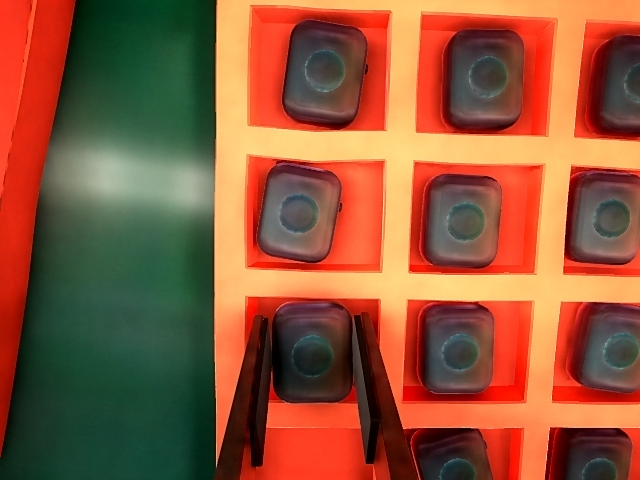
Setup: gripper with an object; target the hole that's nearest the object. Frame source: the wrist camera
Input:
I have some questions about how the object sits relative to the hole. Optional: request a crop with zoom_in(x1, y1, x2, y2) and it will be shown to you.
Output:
zoom_in(160, 180, 420, 440)
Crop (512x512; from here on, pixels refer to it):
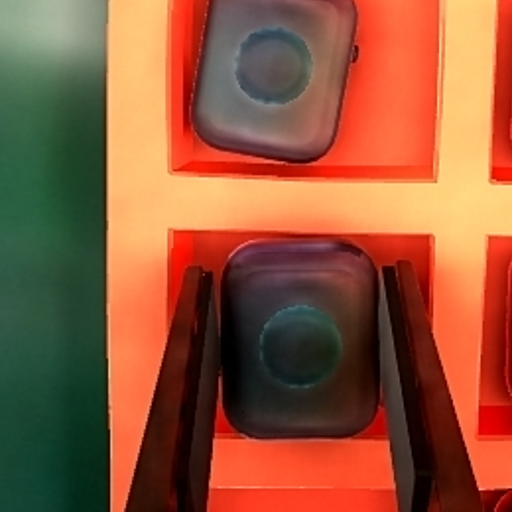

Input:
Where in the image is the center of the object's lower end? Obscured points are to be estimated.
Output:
(300, 330)

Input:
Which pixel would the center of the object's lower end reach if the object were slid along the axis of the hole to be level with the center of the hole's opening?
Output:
(300, 327)

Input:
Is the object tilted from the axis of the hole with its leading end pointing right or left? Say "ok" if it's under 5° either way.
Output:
ok

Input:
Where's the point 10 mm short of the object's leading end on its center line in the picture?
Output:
(300, 343)

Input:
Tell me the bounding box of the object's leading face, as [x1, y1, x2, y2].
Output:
[224, 236, 376, 424]

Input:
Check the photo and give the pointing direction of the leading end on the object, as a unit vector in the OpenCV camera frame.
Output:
[-0.02, -0.02, 1.00]

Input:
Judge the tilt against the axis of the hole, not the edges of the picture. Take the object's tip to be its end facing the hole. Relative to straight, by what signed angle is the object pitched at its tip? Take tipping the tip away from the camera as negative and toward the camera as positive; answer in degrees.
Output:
-4°

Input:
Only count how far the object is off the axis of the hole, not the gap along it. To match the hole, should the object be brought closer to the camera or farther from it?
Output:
Farther

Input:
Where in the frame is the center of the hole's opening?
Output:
(301, 335)
